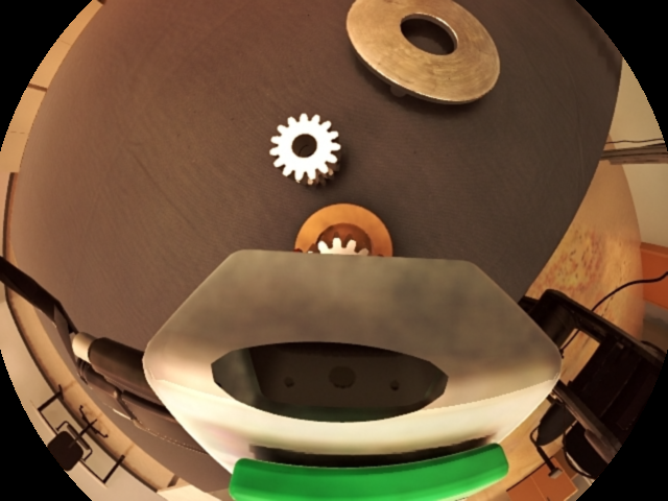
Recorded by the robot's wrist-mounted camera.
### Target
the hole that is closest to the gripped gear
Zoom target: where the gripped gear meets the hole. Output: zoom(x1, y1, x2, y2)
zoom(260, 200, 380, 320)
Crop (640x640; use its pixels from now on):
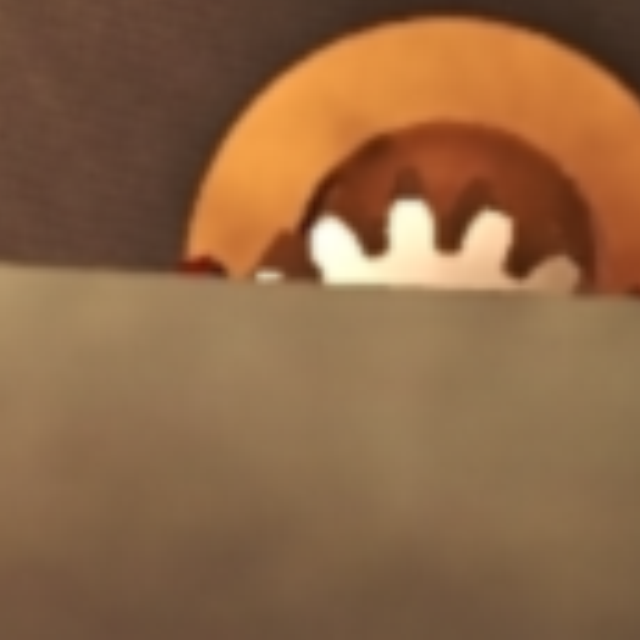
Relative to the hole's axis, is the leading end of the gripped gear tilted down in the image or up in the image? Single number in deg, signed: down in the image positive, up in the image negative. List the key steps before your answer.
Leading end at [419, 346]
10 mm back along its center line: [420, 368]
If it were straight, that would be at [418, 366]
The difference has a component of 1.9 px down in the image
At about 8.84 px/mm, that's 1.9 / 8.84 = 0.2 mm
Its tail end leans asin(0.2 / 10) = 1° that way, so its leading end points up in the image
=> -1
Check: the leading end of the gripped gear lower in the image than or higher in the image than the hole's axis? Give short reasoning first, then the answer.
Leading end at [419, 346], hole at [448, 284]
Gap along the axis ≈ 24.4 mm
Pushed straight in, it lands at [420, 305]
Its miss has a component of 20.9 px down in the image
Scale that way ≈ 7.23 px/mm
Offset = 20.9 / 7.23 = 2.9 mm
=> lower
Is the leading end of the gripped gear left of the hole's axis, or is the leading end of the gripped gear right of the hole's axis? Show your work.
Leading end at [419, 346], hole at [448, 284]
Gap along the axis ≈ 24.4 mm
Pushed straight in, it lands at [420, 305]
Its miss has a component of 27.7 px left
Scale that way ≈ 7.36 px/mm
Offset = 27.7 / 7.36 = 3.8 mm
=> left
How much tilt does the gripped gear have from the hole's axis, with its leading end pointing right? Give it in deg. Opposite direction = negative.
-1
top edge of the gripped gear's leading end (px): [419, 165]
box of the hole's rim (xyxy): [285, 119, 612, 441]
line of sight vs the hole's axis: 10°
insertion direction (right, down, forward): [0.02, -0.16, 0.99]
